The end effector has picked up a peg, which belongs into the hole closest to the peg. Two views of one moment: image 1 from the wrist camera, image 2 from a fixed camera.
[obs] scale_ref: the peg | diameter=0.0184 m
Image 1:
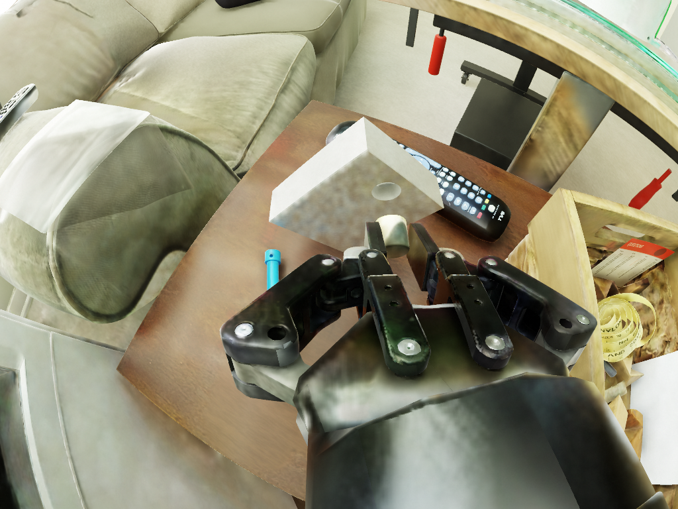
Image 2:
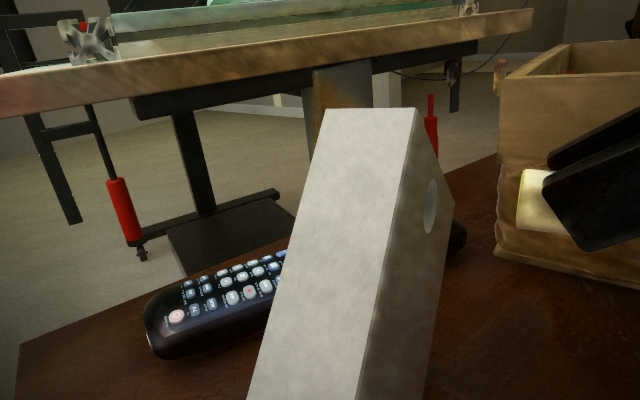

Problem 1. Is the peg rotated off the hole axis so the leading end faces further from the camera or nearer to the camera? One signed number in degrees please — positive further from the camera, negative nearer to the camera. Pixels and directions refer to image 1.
-1
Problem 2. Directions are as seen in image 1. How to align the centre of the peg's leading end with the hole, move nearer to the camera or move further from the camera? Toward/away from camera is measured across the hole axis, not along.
further
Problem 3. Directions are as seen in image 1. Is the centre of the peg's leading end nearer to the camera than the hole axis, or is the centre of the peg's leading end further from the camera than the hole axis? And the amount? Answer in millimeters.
6.7 mm nearer
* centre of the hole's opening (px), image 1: [386, 191]
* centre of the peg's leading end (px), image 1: [390, 221]
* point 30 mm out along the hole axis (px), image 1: [391, 231]
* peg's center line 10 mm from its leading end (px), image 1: [391, 237]
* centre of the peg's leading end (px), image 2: [518, 198]
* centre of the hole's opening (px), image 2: [430, 206]
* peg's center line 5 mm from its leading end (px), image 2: [536, 200]
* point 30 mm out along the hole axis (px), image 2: [526, 216]
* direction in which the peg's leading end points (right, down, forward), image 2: [-0.88, -0.12, 0.47]
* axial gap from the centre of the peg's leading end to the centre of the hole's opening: 27.3 mm
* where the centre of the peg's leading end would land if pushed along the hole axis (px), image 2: [429, 190]
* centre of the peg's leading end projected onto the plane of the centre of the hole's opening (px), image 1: [385, 185]
